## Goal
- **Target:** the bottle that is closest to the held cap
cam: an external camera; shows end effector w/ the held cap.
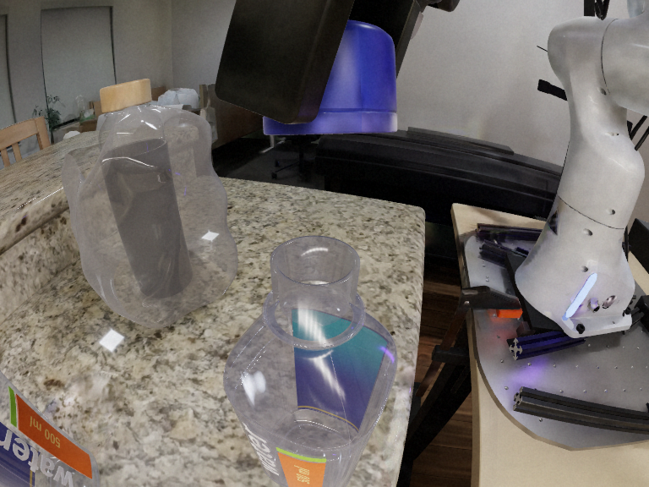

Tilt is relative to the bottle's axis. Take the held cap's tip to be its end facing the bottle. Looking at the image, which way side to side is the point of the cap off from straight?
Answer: Right

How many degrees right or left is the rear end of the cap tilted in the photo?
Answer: 4° left.

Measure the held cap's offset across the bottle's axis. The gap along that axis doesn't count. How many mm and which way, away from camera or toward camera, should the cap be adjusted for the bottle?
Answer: 2 mm toward the camera.

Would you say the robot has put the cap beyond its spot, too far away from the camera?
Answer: Yes

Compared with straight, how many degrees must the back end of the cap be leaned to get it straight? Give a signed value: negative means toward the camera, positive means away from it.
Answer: -10°

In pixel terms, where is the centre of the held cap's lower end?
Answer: (330, 131)

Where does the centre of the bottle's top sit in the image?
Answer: (315, 259)

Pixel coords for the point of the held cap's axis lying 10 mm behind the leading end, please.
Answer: (329, 89)

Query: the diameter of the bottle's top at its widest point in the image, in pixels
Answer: 91 px

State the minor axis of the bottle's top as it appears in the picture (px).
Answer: 54 px

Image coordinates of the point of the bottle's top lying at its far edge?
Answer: (316, 235)

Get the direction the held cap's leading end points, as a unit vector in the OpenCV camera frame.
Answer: [0.03, 0.92, 0.39]

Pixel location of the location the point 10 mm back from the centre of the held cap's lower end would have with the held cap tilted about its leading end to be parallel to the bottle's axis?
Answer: (332, 88)

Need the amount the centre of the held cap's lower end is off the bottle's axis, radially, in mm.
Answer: 3 mm
